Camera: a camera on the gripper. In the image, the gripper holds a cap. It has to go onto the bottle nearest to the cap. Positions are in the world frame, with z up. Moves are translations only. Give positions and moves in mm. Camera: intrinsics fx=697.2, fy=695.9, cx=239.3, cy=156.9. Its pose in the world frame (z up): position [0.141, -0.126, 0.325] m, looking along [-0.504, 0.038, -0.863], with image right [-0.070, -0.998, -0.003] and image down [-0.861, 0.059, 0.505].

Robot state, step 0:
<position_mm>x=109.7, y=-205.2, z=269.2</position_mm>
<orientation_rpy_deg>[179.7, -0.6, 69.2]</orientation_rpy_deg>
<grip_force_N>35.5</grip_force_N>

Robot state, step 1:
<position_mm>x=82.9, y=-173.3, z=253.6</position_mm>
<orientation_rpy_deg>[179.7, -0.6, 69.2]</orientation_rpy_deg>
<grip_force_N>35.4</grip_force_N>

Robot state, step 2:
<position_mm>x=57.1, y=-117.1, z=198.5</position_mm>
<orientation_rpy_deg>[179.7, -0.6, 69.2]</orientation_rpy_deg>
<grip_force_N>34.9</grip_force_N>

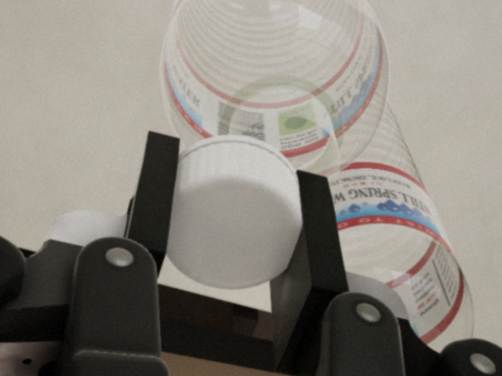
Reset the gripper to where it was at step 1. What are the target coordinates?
x=82.9, y=-173.3, z=253.6
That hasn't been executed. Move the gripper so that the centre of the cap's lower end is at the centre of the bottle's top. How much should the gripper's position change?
x=0.6, y=-11.4, z=-23.1
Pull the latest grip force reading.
34.9 N
